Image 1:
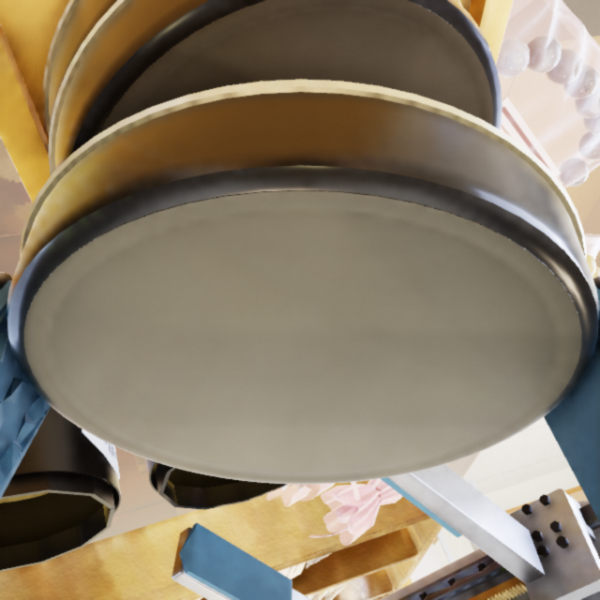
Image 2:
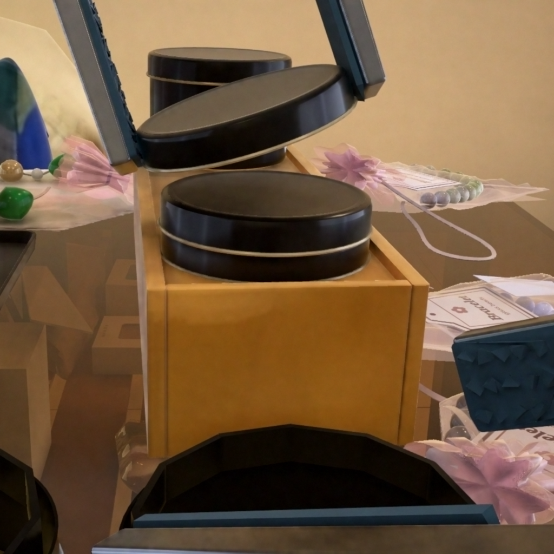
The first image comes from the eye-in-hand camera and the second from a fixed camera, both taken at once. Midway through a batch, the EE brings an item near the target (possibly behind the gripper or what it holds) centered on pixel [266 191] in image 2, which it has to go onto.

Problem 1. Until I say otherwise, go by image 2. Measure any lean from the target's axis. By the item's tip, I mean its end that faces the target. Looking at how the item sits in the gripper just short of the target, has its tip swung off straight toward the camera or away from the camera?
Its tip has swung 3° away from the camera.
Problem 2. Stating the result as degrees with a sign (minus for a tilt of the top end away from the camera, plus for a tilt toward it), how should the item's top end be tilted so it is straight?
-3°
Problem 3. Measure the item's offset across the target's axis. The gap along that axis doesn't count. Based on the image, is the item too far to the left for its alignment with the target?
Yes
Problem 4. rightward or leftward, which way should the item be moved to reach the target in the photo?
rightward
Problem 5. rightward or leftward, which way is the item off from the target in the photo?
leftward
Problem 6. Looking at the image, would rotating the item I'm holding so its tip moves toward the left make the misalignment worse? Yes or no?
No
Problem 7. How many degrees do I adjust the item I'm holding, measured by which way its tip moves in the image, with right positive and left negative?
-18°
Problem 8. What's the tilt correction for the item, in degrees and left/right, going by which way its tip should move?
18° left
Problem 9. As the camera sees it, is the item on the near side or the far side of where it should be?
the near side
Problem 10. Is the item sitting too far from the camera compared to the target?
No
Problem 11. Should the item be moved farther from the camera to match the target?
Yes
